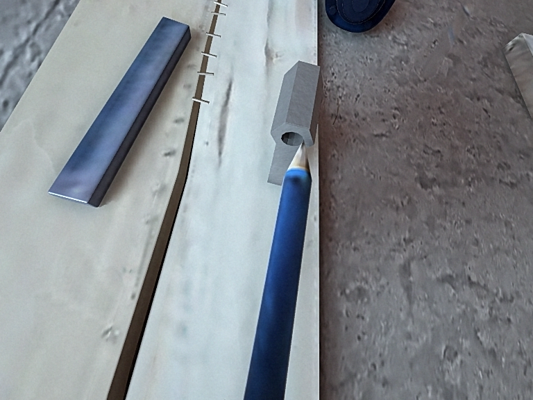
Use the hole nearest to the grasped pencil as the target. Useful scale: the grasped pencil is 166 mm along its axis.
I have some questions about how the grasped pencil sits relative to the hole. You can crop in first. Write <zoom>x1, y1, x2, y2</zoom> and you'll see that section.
<zoom>250, 90, 380, 220</zoom>
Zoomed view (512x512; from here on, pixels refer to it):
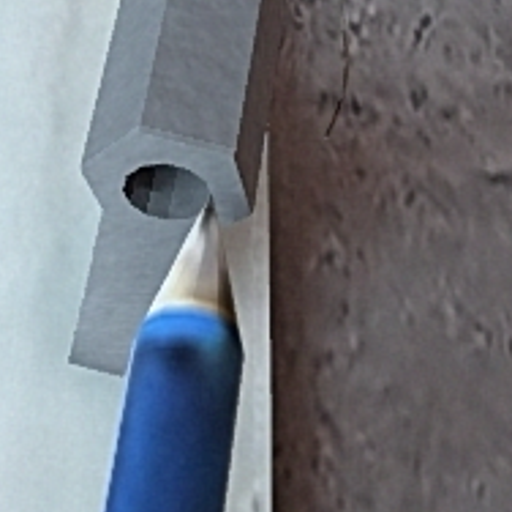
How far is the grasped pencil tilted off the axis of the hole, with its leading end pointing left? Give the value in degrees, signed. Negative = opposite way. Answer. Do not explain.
0.9
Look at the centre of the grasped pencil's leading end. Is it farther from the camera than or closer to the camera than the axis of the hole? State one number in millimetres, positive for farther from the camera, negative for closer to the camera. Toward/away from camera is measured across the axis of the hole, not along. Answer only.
-2.9
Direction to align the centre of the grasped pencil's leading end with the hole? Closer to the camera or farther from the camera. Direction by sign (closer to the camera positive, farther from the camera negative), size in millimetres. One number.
-2.9
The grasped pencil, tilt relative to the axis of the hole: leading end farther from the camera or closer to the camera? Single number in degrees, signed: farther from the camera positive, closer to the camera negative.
1.5
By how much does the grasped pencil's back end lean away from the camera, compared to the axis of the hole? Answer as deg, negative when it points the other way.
-1.5
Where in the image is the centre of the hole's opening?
(166, 193)
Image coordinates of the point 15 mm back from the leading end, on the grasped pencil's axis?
(187, 349)
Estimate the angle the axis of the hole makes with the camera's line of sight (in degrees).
53.9
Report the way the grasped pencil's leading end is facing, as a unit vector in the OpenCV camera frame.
[0.19, -0.92, 0.34]
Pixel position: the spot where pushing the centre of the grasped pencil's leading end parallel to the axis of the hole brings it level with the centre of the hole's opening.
(214, 179)
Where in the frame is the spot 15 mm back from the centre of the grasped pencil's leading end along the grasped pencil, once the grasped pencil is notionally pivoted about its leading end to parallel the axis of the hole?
(184, 351)
